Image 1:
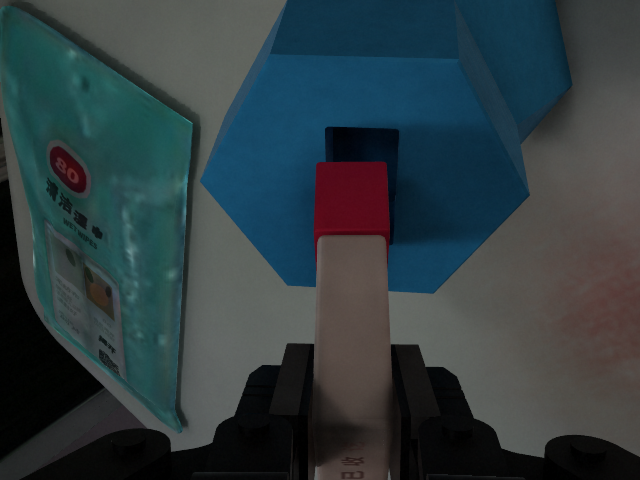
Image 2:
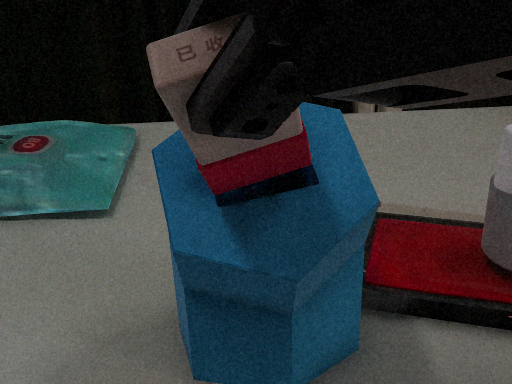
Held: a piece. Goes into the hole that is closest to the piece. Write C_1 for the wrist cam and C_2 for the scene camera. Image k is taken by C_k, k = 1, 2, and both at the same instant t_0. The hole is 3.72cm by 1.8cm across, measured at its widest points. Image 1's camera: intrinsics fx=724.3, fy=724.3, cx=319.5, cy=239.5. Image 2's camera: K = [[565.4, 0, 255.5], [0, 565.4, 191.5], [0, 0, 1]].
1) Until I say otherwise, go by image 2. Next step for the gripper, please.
Swing the piece's rear end 9 deg right and 7 deg away from the camera, pivoting on its leading end. Shift the piece 2.1 mm right and 1.6 mm towards the camera. Then push it straight in.

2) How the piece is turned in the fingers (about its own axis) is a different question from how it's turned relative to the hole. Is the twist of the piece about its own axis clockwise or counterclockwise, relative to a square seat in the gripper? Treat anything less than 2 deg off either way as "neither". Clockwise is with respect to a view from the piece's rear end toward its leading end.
neither
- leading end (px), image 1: [351, 210]
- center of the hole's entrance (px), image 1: [361, 189]
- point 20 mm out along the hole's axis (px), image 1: [355, 240]
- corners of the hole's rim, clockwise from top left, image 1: [324, 126], [399, 128], [393, 245], [327, 242]
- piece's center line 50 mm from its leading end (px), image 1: [352, 392]
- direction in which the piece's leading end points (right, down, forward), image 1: [0.02, -0.79, 0.62]
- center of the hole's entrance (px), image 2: [262, 174]
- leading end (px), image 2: [256, 160]
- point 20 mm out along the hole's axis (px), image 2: [263, 142]
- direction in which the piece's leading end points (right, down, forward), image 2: [0.16, 0.39, 0.91]
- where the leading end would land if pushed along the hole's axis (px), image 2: [256, 170]
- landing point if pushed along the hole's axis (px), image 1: [353, 194]

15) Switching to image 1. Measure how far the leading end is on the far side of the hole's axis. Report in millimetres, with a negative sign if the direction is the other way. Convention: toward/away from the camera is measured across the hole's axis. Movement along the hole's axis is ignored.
1.7

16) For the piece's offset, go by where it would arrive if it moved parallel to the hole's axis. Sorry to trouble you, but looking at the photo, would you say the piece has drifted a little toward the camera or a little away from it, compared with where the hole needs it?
away
